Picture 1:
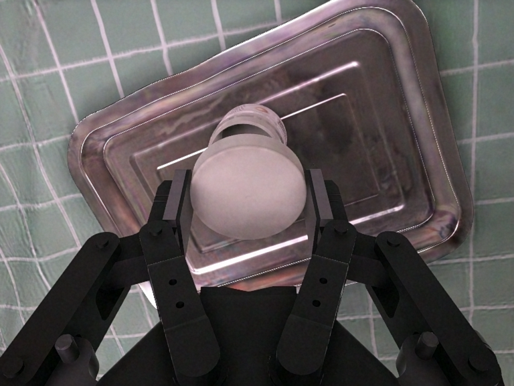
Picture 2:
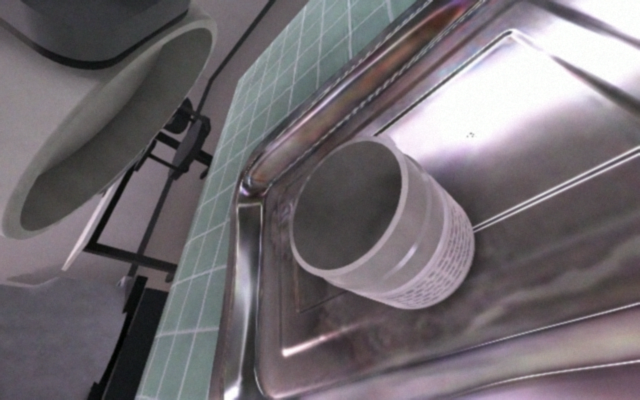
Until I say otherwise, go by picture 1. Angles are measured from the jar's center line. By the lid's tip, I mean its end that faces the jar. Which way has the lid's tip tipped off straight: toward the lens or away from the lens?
Toward the lens, by 10.7°.
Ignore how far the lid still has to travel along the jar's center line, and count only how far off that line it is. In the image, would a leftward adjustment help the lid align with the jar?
Yes
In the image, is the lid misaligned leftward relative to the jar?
No
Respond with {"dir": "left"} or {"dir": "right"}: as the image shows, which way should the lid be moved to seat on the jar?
{"dir": "left"}
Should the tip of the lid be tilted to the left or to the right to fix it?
The tip should be tilted to the right.
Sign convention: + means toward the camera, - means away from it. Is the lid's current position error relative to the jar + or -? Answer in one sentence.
The error is +.
